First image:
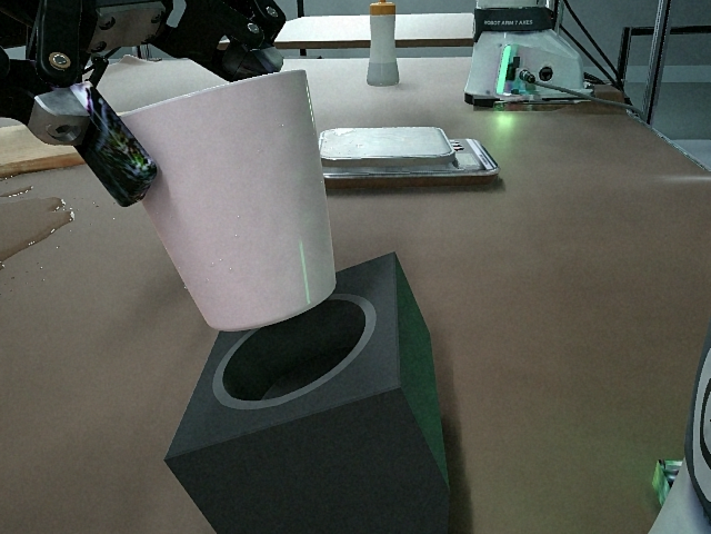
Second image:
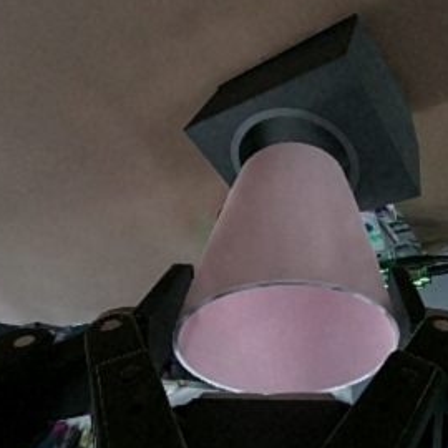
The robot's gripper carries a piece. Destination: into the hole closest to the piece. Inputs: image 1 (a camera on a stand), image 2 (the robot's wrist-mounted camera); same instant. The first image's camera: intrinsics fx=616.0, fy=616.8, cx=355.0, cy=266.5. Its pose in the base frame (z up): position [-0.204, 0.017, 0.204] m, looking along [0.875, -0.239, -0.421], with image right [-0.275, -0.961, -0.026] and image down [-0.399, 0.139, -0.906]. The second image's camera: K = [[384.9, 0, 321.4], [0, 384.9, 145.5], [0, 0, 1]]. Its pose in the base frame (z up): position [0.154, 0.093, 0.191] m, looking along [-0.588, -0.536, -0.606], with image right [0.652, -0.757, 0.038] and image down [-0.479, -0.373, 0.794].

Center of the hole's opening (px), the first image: [293, 346]
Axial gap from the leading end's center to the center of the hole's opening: 18.2 mm
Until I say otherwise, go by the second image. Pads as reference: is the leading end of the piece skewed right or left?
Left
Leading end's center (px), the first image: [273, 304]
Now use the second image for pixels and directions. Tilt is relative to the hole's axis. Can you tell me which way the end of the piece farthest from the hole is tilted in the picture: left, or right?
Right
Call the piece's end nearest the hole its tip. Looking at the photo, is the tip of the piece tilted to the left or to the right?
To the left.
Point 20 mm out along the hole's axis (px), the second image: [284, 189]
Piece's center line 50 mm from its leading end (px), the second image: [290, 264]
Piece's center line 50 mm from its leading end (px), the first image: [235, 186]
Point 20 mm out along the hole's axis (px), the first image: [272, 306]
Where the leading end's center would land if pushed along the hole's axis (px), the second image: [300, 161]
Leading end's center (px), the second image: [292, 182]
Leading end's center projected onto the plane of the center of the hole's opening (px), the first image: [292, 339]
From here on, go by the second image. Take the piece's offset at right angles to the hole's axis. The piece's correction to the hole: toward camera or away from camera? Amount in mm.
Away from camera, 4.7 mm.
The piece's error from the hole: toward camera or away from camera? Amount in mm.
Toward camera, 4.7 mm.
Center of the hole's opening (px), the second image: [293, 166]
